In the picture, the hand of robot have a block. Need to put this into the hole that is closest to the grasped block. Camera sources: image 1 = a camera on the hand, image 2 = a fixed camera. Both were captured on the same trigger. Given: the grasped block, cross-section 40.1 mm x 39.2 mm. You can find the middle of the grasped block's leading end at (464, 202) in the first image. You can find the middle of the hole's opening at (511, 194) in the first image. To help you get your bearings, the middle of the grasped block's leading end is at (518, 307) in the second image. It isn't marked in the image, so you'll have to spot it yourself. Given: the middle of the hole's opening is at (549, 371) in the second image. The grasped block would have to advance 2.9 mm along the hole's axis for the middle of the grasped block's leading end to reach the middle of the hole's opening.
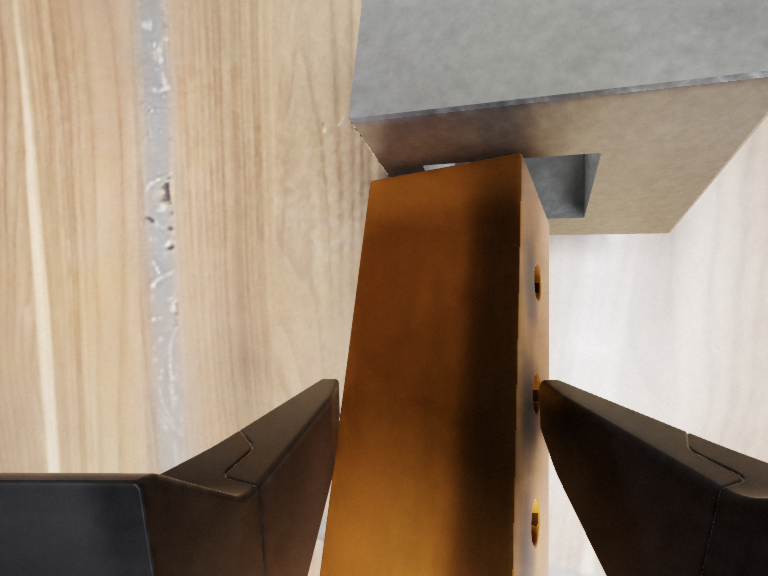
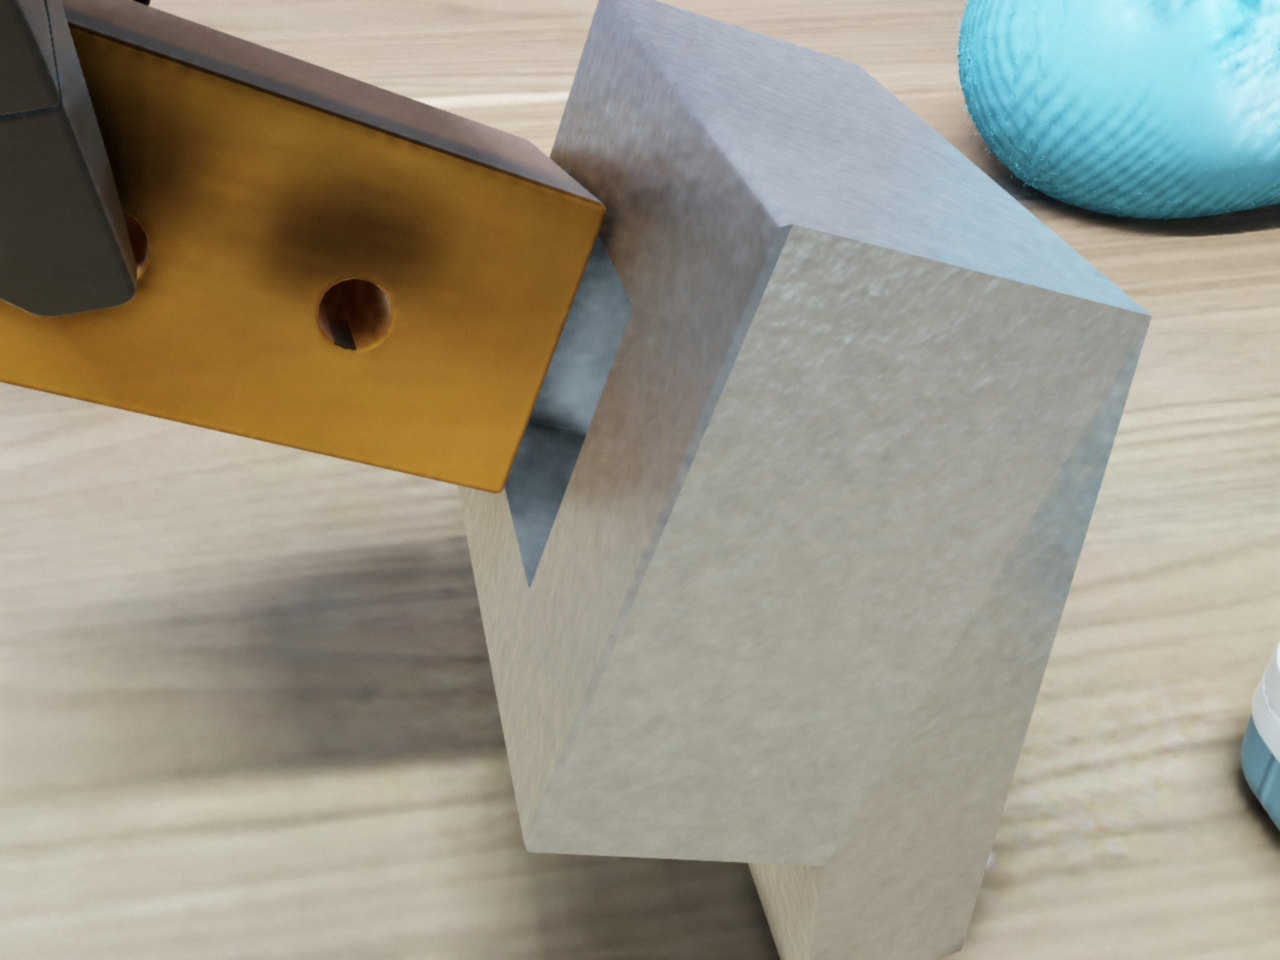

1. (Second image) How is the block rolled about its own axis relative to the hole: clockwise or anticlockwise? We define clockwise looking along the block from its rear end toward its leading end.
Anticlockwise
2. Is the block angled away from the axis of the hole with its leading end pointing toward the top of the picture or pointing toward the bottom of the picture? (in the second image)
Down
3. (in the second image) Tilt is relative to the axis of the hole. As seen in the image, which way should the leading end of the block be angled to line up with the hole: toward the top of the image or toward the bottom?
top
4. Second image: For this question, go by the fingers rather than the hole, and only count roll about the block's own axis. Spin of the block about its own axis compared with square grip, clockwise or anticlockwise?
Anticlockwise
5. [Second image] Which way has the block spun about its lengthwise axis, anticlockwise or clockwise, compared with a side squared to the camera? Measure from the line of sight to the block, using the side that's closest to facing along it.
Clockwise
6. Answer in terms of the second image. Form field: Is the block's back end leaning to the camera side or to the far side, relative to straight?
The back end leans 3° to the camera side.
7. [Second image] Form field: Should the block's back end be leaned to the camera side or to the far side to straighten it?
The back end should be leaned 3° to the far side.
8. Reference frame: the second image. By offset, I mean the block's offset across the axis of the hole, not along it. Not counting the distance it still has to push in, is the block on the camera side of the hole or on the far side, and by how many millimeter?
On the far side, 10.4 mm.
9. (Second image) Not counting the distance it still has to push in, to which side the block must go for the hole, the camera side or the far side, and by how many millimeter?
To the camera side, 10.4 mm.
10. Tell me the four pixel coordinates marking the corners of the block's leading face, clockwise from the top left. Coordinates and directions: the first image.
(369, 179), (521, 151), (549, 223), (426, 236)
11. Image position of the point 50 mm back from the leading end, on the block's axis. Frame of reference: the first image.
(453, 380)
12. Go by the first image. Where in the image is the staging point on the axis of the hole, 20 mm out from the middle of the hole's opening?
(508, 262)
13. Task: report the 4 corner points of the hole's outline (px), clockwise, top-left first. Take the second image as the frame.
(567, 168), (633, 307), (529, 590), (487, 417)
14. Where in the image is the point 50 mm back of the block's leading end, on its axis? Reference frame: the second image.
(135, 195)
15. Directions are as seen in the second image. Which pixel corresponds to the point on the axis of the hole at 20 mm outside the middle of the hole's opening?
(397, 341)
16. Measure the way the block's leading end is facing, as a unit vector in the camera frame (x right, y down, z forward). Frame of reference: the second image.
[0.88, 0.21, 0.42]
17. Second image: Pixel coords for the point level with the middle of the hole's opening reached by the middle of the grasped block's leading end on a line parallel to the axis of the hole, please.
(538, 311)
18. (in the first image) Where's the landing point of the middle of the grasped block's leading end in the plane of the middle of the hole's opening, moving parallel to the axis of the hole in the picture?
(464, 193)
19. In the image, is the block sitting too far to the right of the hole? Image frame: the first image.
No
